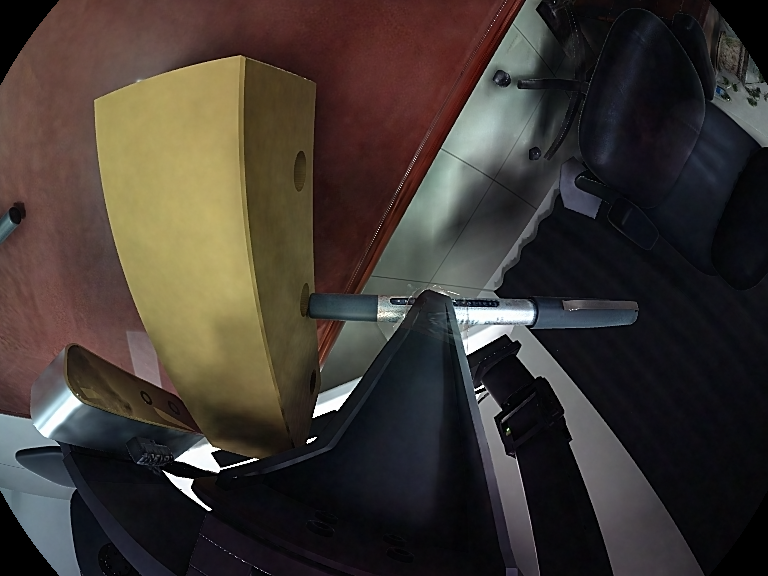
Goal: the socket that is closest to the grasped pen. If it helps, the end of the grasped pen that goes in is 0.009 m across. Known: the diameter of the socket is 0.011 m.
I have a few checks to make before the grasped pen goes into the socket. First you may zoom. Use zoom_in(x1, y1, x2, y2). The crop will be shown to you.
zoom_in(290, 220, 410, 340)
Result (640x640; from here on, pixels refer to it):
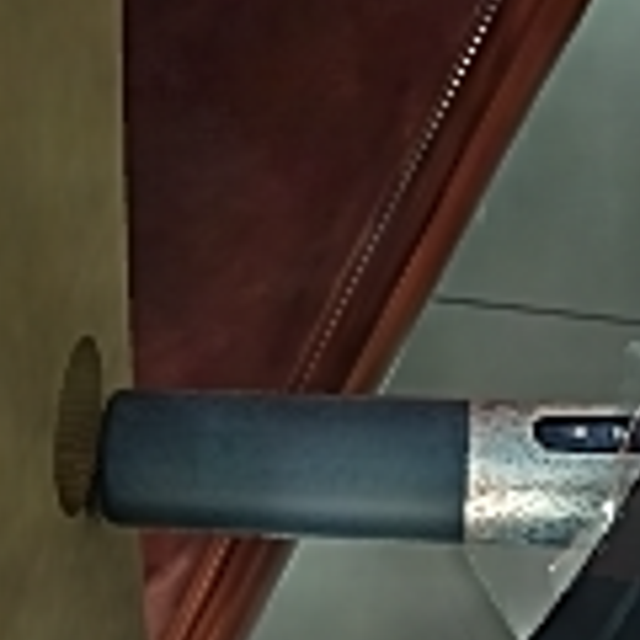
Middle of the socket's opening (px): [79, 426]
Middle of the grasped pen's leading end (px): [108, 456]
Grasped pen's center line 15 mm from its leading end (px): [347, 467]
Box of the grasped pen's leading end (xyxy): [93, 387, 121, 526]
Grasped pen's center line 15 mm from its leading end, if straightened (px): [345, 481]
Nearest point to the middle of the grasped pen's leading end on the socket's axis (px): [97, 427]
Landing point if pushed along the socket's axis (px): [91, 454]

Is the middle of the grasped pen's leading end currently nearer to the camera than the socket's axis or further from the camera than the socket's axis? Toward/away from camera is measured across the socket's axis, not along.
Further

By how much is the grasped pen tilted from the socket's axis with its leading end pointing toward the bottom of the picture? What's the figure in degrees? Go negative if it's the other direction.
3

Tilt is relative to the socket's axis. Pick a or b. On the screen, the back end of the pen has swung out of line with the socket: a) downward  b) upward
b

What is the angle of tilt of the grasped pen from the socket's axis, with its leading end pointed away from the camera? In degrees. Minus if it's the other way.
-2
